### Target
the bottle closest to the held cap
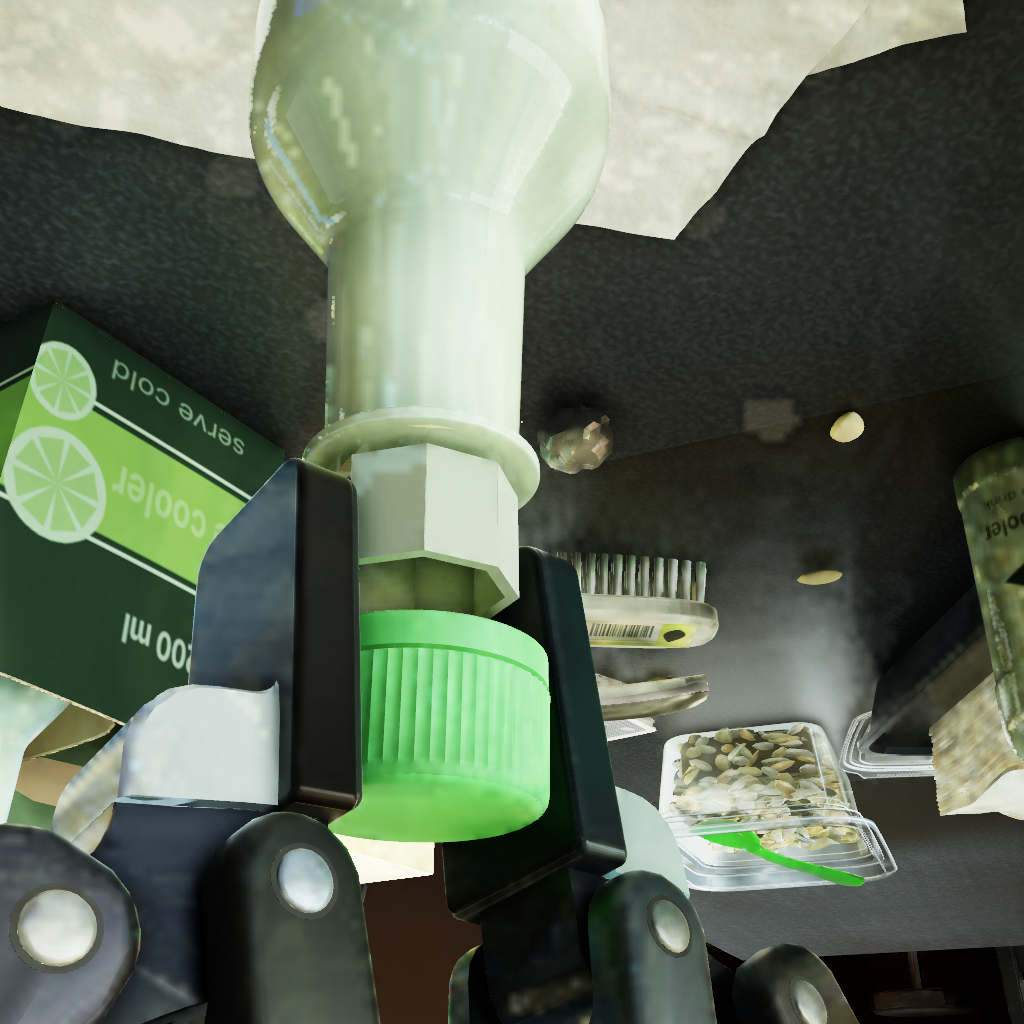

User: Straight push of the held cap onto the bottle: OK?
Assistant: Yes. It's lined up and straight, so slide it straight on.
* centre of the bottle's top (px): (419, 594)
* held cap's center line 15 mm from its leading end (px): (414, 806)
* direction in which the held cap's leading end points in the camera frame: [0.00, -0.88, 0.48]
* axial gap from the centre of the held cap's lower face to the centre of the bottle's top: 7 mm
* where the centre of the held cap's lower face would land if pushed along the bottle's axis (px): (422, 596)
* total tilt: 1 degree
